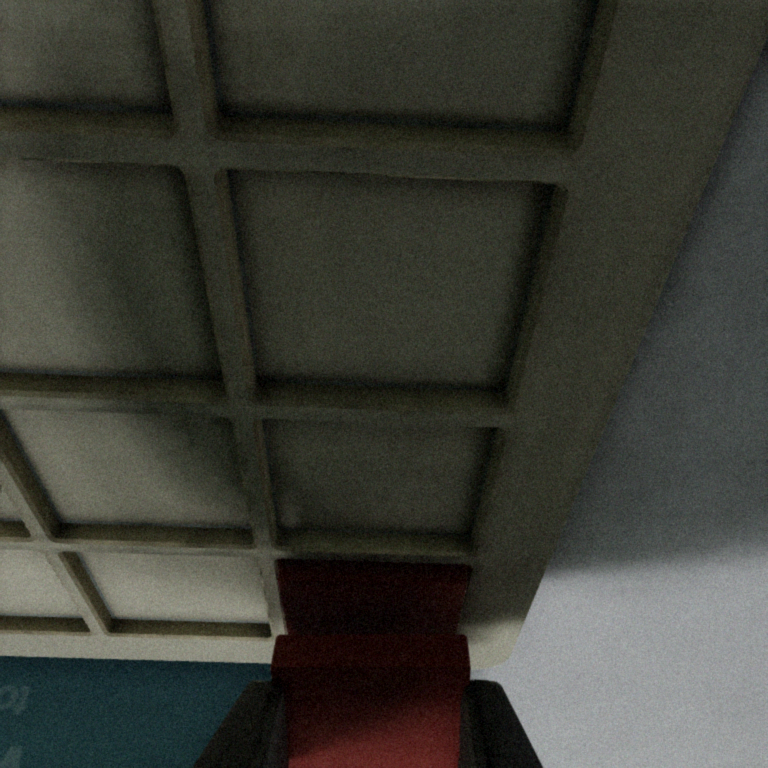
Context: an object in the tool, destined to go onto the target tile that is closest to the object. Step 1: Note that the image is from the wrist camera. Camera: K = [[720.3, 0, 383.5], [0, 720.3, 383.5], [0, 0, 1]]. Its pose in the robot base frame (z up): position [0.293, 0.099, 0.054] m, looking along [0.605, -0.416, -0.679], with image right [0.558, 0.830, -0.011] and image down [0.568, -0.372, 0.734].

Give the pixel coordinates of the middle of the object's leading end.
(373, 697)
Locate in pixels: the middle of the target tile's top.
(372, 623)
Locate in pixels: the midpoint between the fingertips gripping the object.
(373, 708)
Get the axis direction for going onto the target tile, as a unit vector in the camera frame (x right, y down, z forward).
[0.01, -0.73, 0.68]
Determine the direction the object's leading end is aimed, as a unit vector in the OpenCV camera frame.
[0.01, -0.48, 0.88]
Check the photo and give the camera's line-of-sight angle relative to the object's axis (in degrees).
52.0
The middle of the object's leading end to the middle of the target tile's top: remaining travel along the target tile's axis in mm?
9 mm
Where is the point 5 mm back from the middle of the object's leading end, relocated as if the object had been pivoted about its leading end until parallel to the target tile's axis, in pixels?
(372, 736)
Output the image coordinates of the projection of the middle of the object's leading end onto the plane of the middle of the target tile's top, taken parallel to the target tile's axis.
(374, 634)
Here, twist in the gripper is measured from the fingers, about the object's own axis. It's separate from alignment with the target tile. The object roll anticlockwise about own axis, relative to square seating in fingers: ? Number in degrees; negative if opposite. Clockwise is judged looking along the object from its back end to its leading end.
2.0
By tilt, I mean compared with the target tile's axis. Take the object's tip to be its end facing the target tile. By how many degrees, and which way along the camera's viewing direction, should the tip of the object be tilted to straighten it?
18.8° toward the camera
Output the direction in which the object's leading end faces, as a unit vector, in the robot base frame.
[0.27, -0.18, -0.95]
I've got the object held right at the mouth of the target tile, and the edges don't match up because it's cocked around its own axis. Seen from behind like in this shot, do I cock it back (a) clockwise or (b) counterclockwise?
a
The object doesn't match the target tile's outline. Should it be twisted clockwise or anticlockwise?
clockwise
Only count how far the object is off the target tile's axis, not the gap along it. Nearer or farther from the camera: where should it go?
nearer
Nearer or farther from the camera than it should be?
farther
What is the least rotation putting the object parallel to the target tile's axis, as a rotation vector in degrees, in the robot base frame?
[11, 16, 0]
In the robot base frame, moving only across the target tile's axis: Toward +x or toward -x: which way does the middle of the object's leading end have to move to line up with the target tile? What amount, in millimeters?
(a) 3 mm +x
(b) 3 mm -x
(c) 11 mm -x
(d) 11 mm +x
b
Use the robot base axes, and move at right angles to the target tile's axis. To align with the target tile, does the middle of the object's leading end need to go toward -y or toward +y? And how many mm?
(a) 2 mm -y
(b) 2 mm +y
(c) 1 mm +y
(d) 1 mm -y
b
